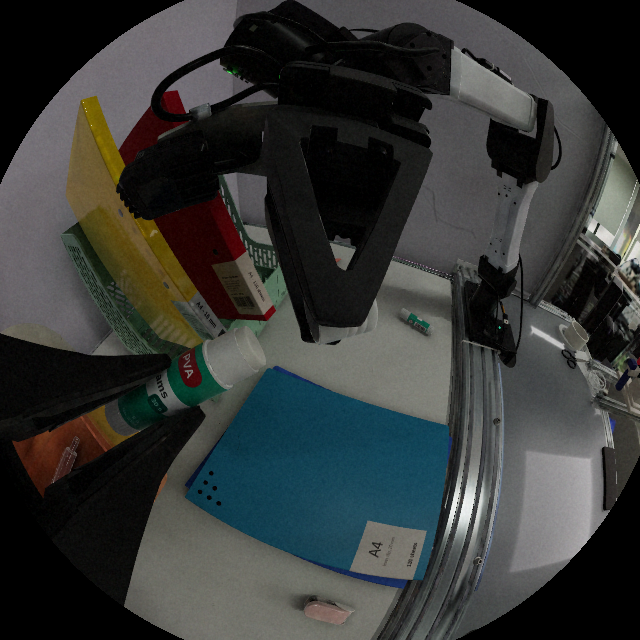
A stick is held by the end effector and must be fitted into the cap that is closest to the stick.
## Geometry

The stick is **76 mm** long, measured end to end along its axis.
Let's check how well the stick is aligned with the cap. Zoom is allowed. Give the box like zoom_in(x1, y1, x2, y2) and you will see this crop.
zoom_in(90, 190, 410, 510)
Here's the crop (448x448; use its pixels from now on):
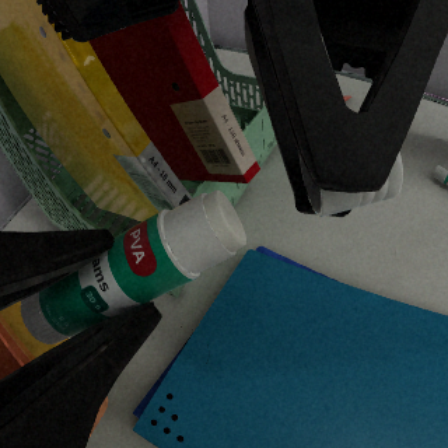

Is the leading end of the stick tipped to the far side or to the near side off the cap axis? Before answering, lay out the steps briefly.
If it were straight, the stick would be seen about 93° from end-on
It's seen about 101° from end-on
Its rear end leans 101 - 93 = 8° to the far side, so its leading end points to the near side
Answer: near side

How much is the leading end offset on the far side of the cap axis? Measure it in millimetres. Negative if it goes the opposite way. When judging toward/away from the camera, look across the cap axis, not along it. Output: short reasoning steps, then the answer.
Leading end at [233, 216], cap at [309, 177]
Gap along the axis ≈ 20.1 mm
Pushed straight in, it lands at [310, 198]
Its miss has a component of 4.5 px to the far side
Scale that way ≈ 0.75 px/mm
Offset = 4.5 / 0.75 = 6.0 mm
Answer: 6.0

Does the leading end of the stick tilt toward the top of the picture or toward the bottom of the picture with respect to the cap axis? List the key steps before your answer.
Leading end at [233, 216]
50 mm back along its center line: [89, 291]
If it were straight, that would be at [62, 255]
The difference has a component of 42.5 px toward the bottom of the picture
At about 3.6 px/mm, that's 42.5 / 3.6 = 11.8 mm
Its rear end leans asin(11.8 / 50) = 14° that way, so its leading end points toward the top of the picture
Answer: up

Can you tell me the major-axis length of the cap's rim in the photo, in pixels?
74 px

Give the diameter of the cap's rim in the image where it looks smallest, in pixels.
14 px

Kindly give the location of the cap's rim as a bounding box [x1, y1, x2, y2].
[299, 140, 321, 213]

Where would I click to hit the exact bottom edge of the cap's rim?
[318, 213]

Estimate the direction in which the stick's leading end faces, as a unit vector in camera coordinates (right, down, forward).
[0.89, -0.45, 0.09]

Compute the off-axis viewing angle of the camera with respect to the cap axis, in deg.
79°
